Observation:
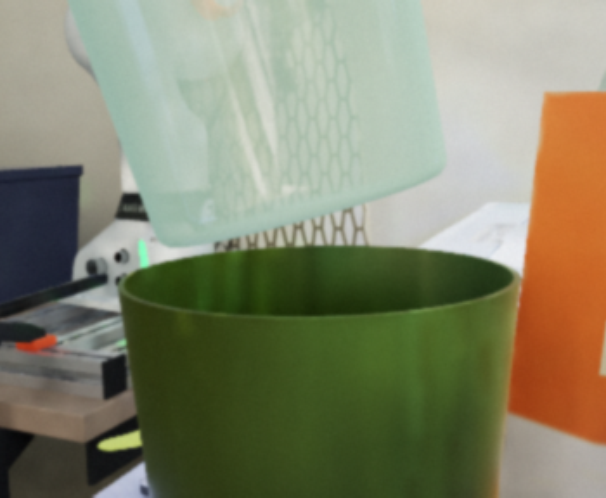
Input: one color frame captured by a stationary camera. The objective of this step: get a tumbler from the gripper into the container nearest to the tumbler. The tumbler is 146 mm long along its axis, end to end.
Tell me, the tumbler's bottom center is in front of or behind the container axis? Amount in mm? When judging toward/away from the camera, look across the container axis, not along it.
In front, 12.4 mm

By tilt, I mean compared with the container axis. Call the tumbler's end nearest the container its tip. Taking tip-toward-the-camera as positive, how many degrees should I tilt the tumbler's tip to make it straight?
-2 degrees

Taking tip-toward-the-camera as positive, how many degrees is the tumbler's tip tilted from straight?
2 degrees

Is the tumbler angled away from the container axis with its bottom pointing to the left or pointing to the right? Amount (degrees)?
Right, 13 deg

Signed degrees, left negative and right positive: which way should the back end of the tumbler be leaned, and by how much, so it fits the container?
+13°

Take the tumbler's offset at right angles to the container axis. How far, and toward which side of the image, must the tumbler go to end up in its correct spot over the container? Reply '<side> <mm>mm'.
right 1.7mm

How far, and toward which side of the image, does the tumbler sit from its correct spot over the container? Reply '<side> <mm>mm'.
left 1.7mm
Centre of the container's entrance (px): (312, 274)
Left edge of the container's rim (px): (127, 279)
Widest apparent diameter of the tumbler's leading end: 295 px
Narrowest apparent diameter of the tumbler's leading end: 19 px
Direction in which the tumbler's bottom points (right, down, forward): [0.27, 0.96, 0.08]
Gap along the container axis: 14.0 mm
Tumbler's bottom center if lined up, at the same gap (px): (310, 204)
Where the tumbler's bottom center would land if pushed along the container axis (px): (304, 286)
